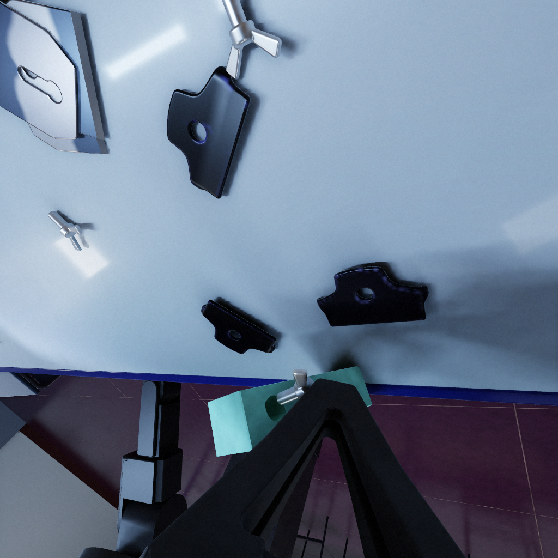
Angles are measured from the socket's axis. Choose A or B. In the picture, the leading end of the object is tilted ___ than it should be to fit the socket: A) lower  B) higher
A

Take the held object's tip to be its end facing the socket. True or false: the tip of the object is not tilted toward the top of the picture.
True

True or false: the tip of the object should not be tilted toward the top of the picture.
False

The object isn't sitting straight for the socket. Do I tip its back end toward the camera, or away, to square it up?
Toward

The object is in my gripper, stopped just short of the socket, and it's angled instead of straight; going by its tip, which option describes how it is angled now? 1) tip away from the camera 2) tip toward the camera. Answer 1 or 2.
2

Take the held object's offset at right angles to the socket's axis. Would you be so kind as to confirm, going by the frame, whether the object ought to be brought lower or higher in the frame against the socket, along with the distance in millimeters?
Lower, 2.6 mm
